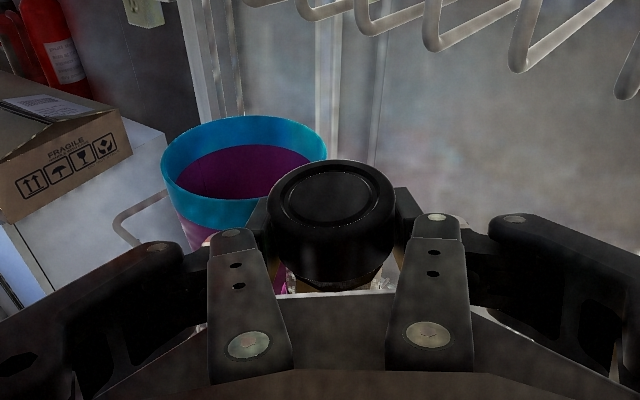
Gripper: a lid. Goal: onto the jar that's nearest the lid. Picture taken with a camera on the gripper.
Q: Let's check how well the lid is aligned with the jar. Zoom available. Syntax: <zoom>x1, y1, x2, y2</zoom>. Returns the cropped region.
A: <zoom>230, 180, 410, 360</zoom>
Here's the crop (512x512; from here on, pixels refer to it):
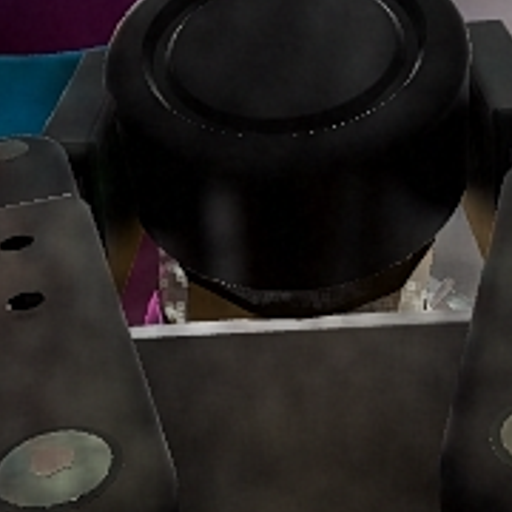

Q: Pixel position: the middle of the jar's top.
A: x=295, y=207

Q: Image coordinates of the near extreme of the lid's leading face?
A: x=291, y=294

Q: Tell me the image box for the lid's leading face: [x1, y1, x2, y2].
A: [130, 50, 469, 293]

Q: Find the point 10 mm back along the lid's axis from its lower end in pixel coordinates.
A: x=290, y=100

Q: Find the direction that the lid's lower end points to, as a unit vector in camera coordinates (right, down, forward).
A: [0.11, 0.77, 0.63]

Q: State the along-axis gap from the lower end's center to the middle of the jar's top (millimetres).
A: 11.0

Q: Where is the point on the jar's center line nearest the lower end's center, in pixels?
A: x=298, y=147

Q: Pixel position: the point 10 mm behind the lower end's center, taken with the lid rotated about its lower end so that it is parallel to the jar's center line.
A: x=301, y=98

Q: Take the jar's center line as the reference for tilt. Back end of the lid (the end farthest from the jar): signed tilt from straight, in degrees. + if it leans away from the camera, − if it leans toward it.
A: -2°

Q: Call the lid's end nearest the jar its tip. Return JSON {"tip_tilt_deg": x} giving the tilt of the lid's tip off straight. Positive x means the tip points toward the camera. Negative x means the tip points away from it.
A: {"tip_tilt_deg": -2}

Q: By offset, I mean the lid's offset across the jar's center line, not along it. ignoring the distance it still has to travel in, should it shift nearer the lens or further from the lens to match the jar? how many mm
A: further from the lens, 2.1 mm

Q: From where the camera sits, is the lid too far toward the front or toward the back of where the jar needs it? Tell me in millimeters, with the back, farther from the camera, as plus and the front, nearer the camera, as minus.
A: -2.1 mm

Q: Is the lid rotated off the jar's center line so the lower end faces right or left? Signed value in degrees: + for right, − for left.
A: 7

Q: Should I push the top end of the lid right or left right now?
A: Right
